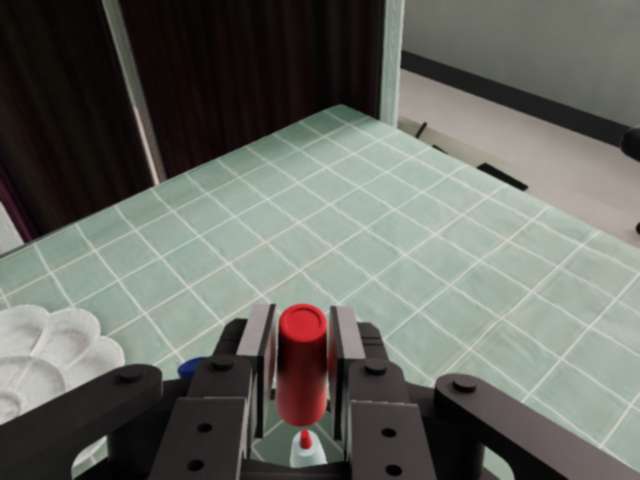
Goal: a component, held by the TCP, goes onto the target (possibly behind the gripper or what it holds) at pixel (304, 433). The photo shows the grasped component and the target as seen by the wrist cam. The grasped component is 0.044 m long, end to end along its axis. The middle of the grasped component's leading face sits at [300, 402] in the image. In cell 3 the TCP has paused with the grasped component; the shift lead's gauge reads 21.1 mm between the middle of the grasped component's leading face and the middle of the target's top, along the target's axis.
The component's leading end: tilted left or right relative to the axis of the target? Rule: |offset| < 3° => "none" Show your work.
Leading end at [300, 402]
30 mm back along its center line: [302, 351]
If it were straight, that would be at [294, 348]
The difference has a component of 7.6 px right
At about 3.42 px/mm, that's 7.6 / 3.42 = 2.2 mm
Its tail end leans asin(2.2 / 30) = 4° that way, so its leading end points left
Final answer: left
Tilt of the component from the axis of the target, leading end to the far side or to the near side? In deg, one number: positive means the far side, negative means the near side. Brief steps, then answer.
If it were straight, the component would be seen about 31° from end-on
It's seen about 29° from end-on
Its tail end leans 31 - 29 = 2° to the near side, so its leading end points to the far side
Final answer: +2
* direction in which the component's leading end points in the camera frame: [-0.04, 0.72, 0.69]
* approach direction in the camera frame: [0.04, 0.74, 0.67]
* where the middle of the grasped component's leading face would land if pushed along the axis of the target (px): [304, 433]
